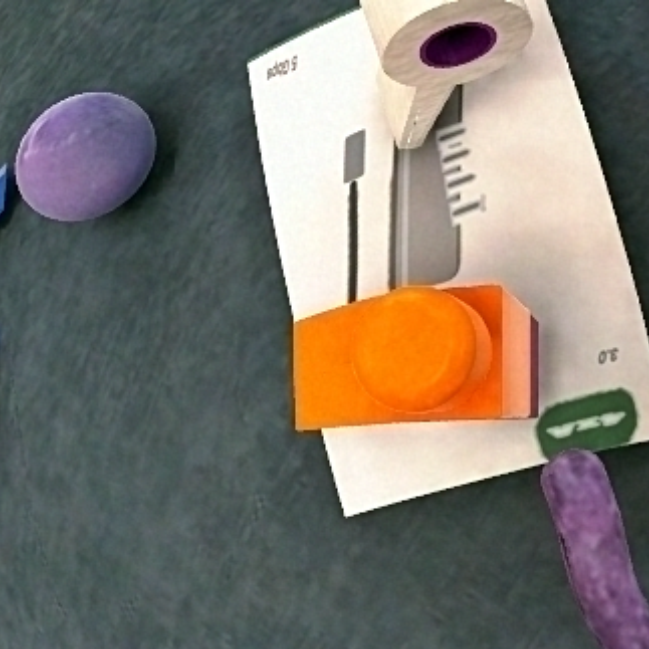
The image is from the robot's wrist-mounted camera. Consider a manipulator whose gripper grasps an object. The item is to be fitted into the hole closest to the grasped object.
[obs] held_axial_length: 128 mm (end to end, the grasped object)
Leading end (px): (565, 450)
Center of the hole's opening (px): (458, 45)
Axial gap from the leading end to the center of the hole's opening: 115 mm
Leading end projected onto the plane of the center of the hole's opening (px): (425, 45)
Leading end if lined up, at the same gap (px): (597, 440)
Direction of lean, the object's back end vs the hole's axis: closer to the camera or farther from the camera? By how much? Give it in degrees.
1 degree farther
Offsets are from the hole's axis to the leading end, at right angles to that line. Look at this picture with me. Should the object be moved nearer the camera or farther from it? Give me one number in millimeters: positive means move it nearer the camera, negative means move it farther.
-5 mm
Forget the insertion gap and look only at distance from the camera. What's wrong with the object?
Too close to the camera.
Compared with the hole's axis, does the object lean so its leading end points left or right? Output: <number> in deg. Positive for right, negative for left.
0
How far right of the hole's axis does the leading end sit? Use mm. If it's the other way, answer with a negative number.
-8
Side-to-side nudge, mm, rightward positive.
8 mm
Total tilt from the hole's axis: 1 degree
